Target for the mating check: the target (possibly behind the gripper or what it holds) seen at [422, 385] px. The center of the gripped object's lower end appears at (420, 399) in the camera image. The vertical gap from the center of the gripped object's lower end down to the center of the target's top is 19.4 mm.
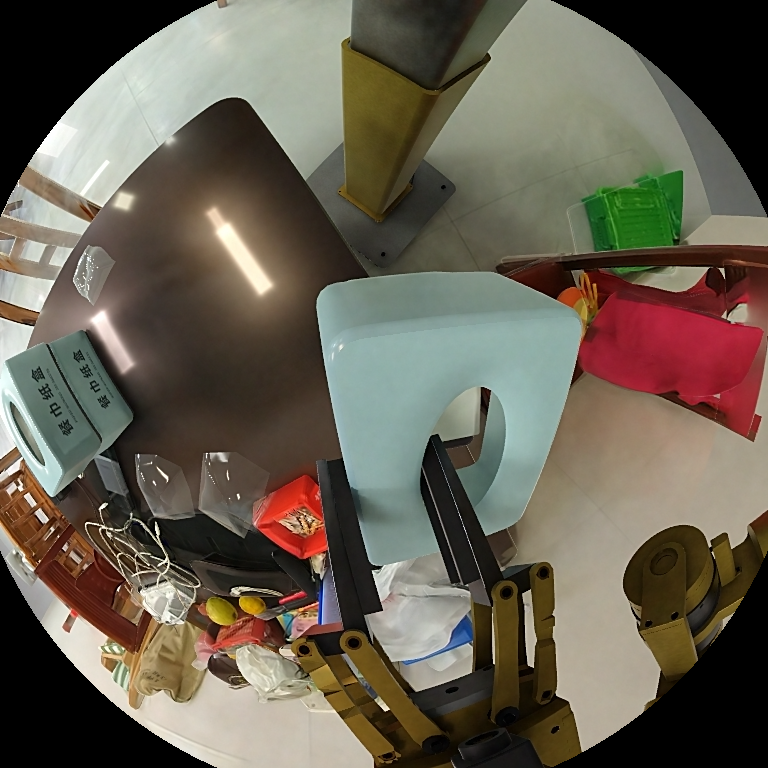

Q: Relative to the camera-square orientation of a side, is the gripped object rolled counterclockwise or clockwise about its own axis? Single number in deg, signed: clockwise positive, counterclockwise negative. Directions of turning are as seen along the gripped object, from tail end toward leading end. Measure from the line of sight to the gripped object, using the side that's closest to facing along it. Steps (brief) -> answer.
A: Across its leading end, its midline runs from (335, 414) to (494, 385)
Square to the camera, that would run from (349, 443) to (491, 354)
So it's rolled about 26° clockwise
Answer: +26
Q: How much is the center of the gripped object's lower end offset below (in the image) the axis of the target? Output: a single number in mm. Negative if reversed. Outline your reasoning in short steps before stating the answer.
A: Leading end at (420, 399), target at (422, 385)
Gap along the axis ≈ 19.4 mm
Pushed straight on, it lands at (414, 389)
Its miss has a component of 3.8 px toward the bottom of the picture
Scale that way ≈ 1.32 px/mm
Offset = 3.8 / 1.32 = 2.9 mm
Answer: +2.9
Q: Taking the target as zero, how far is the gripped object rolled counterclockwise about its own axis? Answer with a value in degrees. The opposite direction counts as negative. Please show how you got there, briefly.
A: Across its leading end, its midline runs from (335, 414) to (494, 385)
Matched to the target, that would run from (335, 416) to (494, 384)
So it's rolled about 1° clockwise
Answer: -1
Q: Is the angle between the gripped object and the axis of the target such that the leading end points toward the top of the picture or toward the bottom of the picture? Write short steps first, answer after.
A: Leading end at (420, 399)
50 mm back along its center line: (451, 448)
If it were straight, that would be at (443, 436)
The difference has a component of 14.0 px toward the bottom of the picture
At about 1.69 px/mm, that's 14.0 / 1.69 = 8.3 mm
Its tail end leans asin(8.3 / 50) = 10° that way, so its leading end points toward the top of the picture
Answer: up
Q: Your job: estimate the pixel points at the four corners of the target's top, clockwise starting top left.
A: (347, 322), (480, 308), (480, 435), (368, 454)
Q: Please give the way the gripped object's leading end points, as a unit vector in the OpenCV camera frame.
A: [-0.22, -0.47, 0.85]
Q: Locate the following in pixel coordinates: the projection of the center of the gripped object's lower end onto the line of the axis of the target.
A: (429, 394)
